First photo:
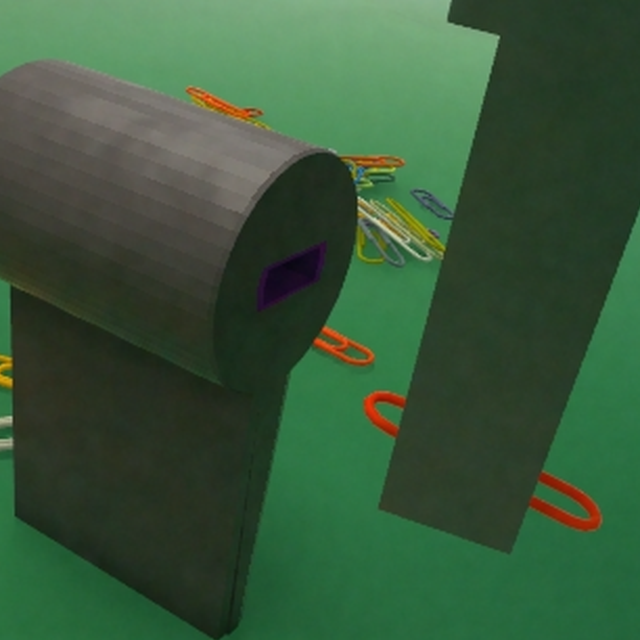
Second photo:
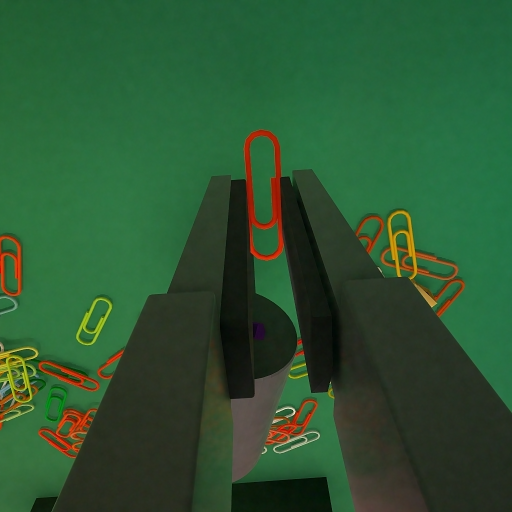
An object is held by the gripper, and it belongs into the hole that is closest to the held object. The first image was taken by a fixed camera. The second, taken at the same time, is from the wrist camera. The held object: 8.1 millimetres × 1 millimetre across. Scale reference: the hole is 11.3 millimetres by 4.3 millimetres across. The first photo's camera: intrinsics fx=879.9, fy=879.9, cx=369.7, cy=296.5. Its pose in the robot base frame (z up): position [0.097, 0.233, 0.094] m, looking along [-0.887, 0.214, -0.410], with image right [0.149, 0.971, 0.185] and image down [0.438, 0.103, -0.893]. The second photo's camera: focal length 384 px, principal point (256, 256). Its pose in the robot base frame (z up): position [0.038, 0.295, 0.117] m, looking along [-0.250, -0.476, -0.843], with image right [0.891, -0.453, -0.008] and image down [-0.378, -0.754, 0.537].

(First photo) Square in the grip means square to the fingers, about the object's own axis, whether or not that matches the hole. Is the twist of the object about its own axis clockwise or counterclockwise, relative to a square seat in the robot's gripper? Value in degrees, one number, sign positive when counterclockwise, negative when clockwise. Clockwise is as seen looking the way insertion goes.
-7

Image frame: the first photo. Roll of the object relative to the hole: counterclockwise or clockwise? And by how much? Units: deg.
Clockwise, 6°

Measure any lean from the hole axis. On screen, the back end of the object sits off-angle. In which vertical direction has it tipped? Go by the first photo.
Down

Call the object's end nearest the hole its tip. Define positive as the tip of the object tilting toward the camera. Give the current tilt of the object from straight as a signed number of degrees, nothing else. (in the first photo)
19

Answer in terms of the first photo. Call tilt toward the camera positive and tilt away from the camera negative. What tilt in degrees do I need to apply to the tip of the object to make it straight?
-19°
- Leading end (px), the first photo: (363, 399)
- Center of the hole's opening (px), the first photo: (292, 275)
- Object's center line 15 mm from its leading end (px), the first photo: (491, 463)
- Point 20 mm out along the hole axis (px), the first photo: (452, 340)
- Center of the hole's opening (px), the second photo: (234, 327)
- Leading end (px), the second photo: (267, 260)
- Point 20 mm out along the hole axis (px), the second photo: (250, 252)
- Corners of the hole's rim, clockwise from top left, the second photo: (210, 317), (259, 324), (259, 338), (208, 330)
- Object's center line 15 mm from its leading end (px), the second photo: (262, 193)
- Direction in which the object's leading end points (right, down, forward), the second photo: [0.07, 0.93, 0.35]
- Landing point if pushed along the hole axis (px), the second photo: (255, 307)
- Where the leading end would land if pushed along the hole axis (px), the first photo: (259, 351)

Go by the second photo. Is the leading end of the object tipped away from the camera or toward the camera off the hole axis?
Toward

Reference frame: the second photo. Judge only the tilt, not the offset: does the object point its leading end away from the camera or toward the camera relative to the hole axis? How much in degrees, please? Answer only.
Toward, 11°
